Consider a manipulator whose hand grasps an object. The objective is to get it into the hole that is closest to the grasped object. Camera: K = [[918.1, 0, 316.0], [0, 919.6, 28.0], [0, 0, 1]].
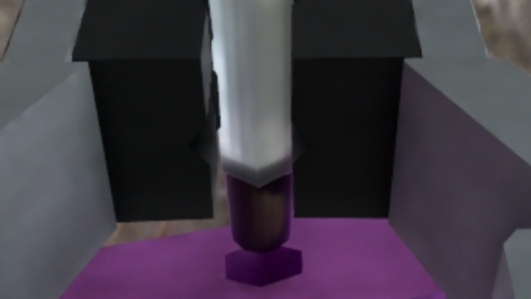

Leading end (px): (261, 233)
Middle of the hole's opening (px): (262, 263)
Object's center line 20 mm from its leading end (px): (256, 106)
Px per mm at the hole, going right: 9.0
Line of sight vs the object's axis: 37°
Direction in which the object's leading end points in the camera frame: [-0.02, 0.76, 0.66]
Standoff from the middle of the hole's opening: 4 mm
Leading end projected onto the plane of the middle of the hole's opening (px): (263, 263)
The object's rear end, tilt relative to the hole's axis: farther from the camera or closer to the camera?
Closer
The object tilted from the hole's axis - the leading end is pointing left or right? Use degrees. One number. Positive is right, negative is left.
-1
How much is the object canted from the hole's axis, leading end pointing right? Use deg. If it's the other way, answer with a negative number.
-1
